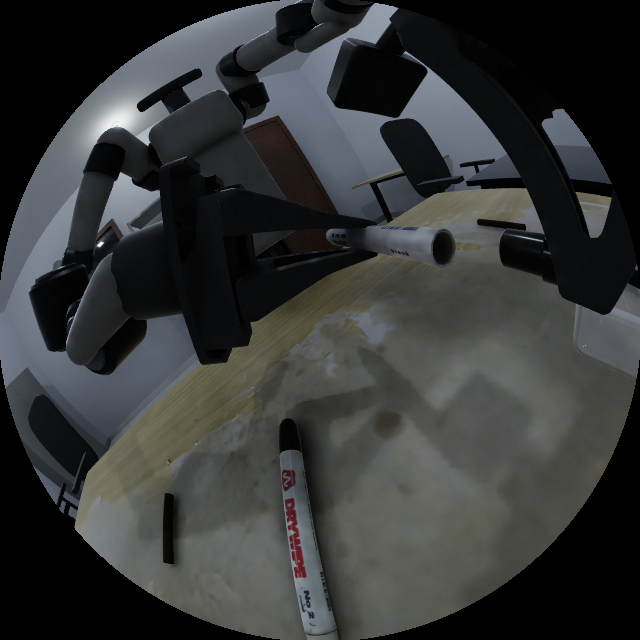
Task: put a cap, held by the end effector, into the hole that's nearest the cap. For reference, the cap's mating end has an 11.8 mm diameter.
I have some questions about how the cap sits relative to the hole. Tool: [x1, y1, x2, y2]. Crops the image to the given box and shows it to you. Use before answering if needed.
[370, 140, 580, 350]
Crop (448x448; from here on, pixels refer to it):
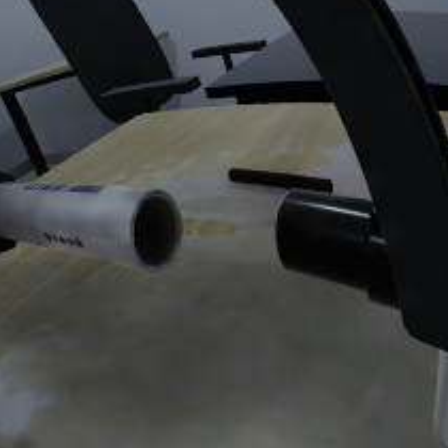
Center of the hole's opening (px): (158, 231)
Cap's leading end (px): (291, 229)
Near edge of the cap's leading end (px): (274, 224)
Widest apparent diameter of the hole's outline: 72 px
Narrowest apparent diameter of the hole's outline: 46 px
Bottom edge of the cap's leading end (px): (287, 270)
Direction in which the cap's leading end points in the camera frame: [-0.30, -0.34, 0.89]
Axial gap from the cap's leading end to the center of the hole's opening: 22.1 mm
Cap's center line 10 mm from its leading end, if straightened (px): (352, 244)
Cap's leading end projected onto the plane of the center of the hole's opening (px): (179, 209)
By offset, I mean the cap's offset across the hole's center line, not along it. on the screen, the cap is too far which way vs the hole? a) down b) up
b
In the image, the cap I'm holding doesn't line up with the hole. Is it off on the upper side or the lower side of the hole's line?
upper
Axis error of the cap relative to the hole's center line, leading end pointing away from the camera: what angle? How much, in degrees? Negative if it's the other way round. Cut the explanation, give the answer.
0
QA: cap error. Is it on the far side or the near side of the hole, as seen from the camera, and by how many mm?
Far side, 5.2 mm
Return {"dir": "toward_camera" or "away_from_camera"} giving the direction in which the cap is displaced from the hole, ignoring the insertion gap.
{"dir": "away_from_camera"}
